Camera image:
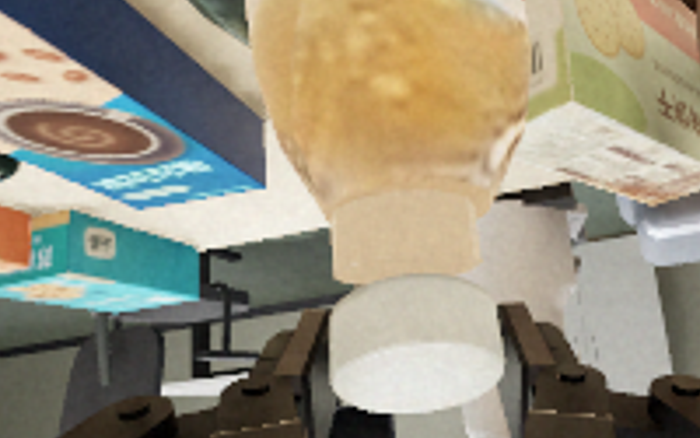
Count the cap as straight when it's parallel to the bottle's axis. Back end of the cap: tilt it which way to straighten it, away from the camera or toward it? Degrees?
Away from the camera, 20°
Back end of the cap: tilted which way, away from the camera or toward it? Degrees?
Toward the camera, 20°
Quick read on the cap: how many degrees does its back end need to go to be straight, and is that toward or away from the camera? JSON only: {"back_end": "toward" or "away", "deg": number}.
{"back_end": "away", "deg": 20}
